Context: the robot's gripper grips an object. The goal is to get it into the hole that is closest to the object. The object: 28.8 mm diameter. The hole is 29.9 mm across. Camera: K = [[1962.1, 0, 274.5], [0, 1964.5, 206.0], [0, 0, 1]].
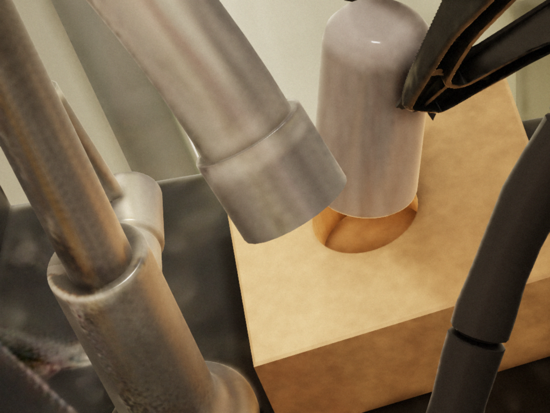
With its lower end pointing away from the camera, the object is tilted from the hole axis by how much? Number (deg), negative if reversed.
-2
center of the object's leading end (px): (363, 188)
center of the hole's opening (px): (364, 212)
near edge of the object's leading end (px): (376, 220)
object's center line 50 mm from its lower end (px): (378, 33)
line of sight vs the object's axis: 53°
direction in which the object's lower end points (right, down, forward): [-0.05, 0.79, 0.62]
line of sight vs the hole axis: 47°
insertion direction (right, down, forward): [0.28, 0.69, 0.67]
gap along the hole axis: 8.3 mm
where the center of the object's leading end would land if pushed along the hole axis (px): (371, 209)
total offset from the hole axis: 2.1 mm
